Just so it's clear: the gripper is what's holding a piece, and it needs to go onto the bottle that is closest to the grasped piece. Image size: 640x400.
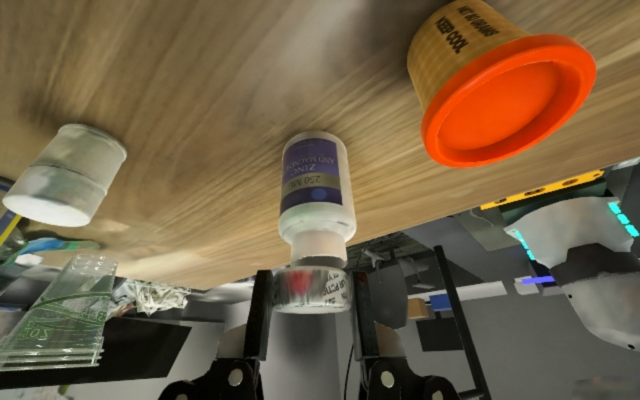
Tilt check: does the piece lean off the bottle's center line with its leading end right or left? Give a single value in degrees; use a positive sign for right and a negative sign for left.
1

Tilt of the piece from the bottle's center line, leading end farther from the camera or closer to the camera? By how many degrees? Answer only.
closer, 4°

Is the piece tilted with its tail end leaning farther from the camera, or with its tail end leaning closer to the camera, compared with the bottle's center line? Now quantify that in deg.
farther, 4°

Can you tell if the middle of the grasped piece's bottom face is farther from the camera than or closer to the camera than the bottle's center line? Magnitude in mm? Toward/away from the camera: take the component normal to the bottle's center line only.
farther, 1.4 mm

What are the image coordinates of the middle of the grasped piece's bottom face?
(310,273)

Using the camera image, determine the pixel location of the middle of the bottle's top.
(319,265)

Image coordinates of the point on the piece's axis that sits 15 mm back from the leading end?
(310,304)

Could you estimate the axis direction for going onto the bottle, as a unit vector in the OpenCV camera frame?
[-0.04, -0.84, 0.55]

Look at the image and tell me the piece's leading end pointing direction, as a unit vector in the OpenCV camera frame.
[-0.02, -0.87, 0.49]

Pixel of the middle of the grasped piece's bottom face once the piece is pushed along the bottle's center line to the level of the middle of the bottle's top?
(310,266)

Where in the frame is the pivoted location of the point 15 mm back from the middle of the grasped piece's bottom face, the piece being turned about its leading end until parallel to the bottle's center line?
(311,304)
